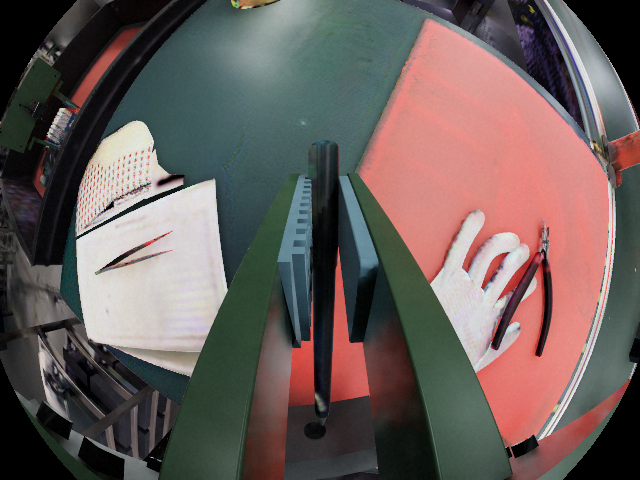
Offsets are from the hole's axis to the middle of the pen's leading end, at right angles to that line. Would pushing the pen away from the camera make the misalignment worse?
Yes

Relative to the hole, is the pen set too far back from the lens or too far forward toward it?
Too far back from the lens, 3 mm.

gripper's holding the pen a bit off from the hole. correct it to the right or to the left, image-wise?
to the left

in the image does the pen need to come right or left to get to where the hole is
left

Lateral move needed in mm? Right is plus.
-4 mm
